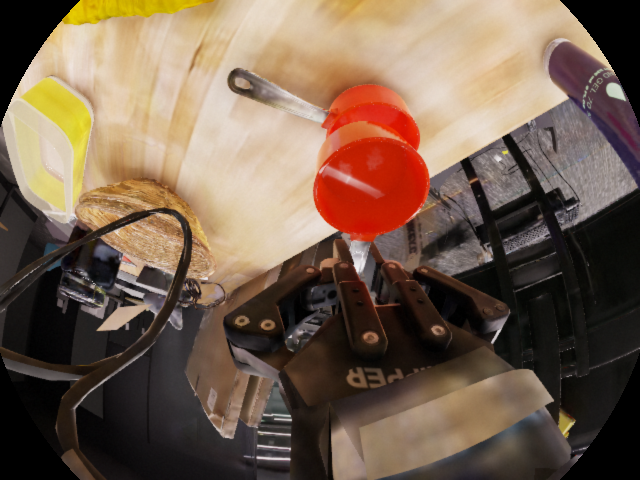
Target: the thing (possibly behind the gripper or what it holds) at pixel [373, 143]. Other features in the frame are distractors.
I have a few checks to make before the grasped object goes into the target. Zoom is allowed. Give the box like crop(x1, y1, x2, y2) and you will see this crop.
crop(250, 0, 480, 230)
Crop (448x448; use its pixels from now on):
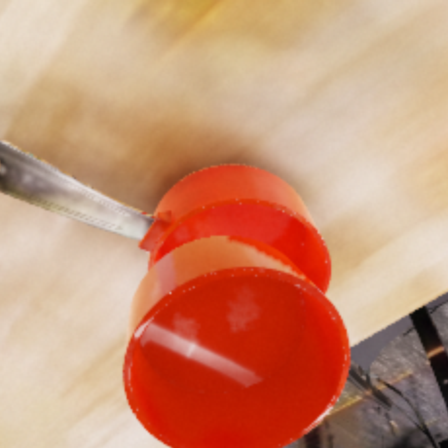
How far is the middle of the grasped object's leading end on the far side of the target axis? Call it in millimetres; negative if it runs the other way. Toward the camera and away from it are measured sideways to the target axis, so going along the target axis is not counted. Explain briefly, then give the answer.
Leading end at [221, 321], target at [240, 280]
Gap along the axis ≈ 34.6 mm
Pushed straight in, it lands at [214, 259]
Its miss has a component of 23.6 px closer to the camera
Scale that way ≈ 2.04 px/mm
Offset = 23.6 / 2.04 = 11.6 mm
=> -11.6
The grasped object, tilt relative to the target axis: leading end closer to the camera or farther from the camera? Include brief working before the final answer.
Leading end at [221, 321]
30 mm back along its center line: [240, 372]
If it were straight, that would be at [229, 395]
The difference has a component of 17.3 px closer to the camera
At about 2.26 px/mm, that's 17.3 / 2.26 = 7.7 mm
Its back end leans asin(7.7 / 30) = 15° that way, so its leading end points farther from the camera
=> farther
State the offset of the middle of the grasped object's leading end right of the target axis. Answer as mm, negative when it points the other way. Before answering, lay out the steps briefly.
Leading end at [221, 321], target at [240, 280]
Gap along the axis ≈ 34.6 mm
Pushed straight in, it lands at [214, 259]
Its miss has a component of 22.9 px left
Scale that way ≈ 2.61 px/mm
Offset = 22.9 / 2.61 = 8.8 mm
=> -8.8
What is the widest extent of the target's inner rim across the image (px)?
174 px
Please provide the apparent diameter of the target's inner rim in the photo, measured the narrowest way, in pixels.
135 px
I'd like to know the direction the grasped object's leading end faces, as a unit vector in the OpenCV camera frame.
[-0.02, -0.71, 0.70]
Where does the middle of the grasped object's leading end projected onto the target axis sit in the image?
[251, 342]
